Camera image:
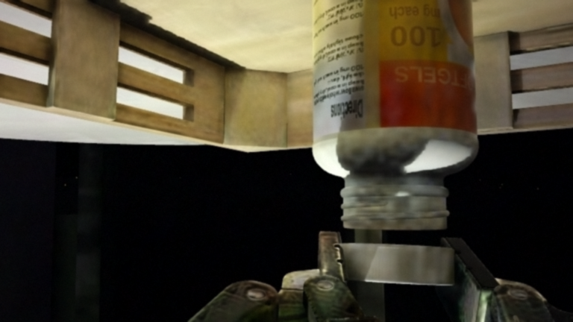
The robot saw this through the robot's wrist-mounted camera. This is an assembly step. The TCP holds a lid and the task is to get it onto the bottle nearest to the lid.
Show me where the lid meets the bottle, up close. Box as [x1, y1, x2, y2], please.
[320, 110, 530, 320]
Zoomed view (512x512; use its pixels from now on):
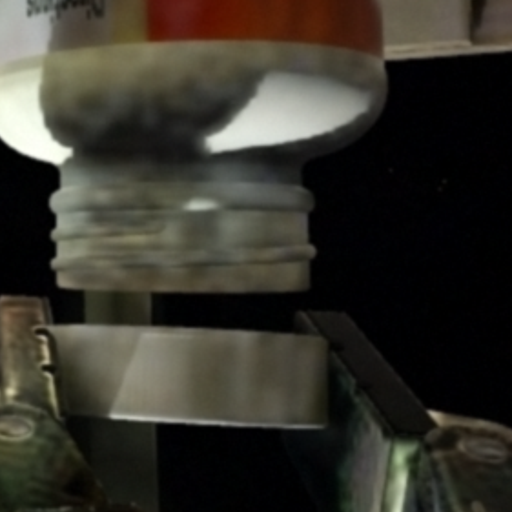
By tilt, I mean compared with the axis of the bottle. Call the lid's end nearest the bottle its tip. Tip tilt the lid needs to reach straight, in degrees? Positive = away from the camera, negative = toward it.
-6°
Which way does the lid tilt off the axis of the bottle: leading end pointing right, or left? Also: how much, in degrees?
Right, 1°
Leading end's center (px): (177, 333)
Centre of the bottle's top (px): (180, 287)
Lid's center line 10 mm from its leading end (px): (177, 406)
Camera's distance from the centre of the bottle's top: 16.4 cm
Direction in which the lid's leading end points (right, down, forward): [0.05, -0.98, 0.21]
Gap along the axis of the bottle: 6 mm
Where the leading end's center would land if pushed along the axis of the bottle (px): (176, 287)
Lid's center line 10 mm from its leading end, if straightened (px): (179, 406)
